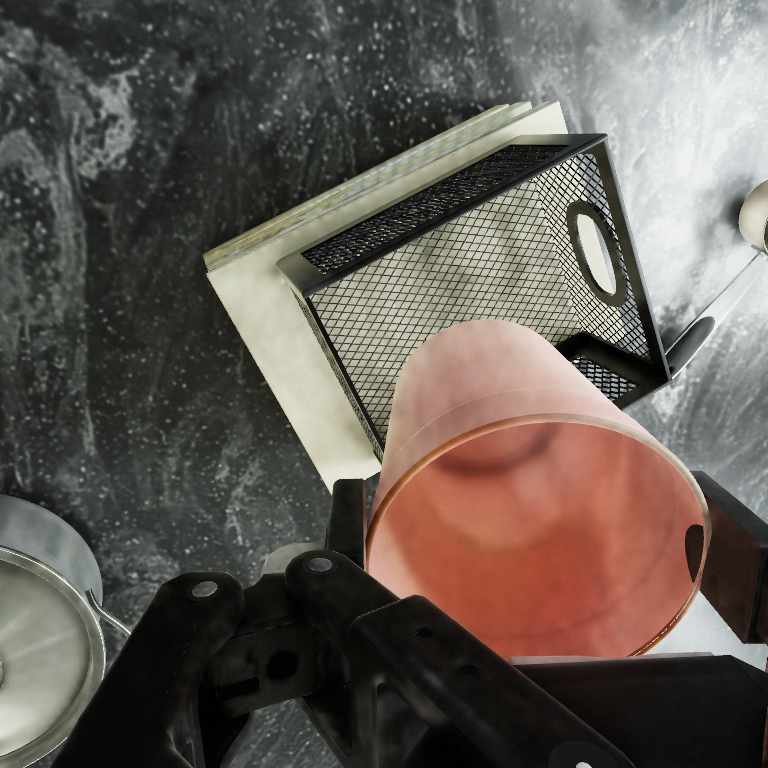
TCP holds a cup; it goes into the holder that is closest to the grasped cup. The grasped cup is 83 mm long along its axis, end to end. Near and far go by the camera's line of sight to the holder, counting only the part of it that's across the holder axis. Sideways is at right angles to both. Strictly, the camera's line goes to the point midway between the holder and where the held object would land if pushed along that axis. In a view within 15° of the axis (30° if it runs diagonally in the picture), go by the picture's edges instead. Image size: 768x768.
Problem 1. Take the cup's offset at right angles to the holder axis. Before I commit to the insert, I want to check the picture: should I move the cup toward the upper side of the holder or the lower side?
Move it toward the upper side in the picture.
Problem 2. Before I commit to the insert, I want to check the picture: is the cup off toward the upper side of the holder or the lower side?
It's off toward the lower side in the picture.
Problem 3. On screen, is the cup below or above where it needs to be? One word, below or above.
below
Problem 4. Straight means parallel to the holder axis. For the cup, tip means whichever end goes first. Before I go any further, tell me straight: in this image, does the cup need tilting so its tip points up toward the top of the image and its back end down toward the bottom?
No
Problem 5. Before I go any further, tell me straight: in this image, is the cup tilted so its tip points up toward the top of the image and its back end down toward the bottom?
Yes
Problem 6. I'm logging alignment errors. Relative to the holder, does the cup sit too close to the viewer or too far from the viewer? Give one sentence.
It sits too close to the viewer.
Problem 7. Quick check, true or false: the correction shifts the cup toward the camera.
False
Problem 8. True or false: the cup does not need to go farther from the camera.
False
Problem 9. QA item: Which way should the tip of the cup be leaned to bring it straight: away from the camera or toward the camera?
The tip should be leaned 9° toward the camera.
